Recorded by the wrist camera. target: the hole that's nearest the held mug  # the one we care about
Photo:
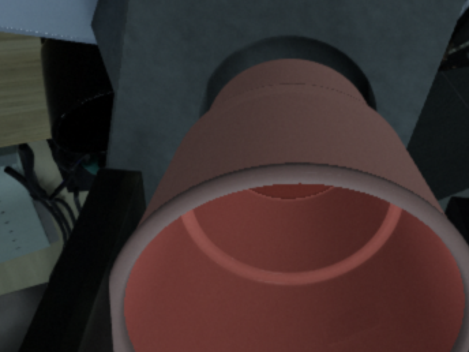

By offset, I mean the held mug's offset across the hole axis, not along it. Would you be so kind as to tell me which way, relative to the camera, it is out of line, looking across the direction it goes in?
Away from the camera

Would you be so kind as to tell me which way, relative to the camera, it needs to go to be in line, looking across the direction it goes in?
Toward the camera

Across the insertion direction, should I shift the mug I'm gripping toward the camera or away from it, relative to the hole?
I should shift it toward the camera.
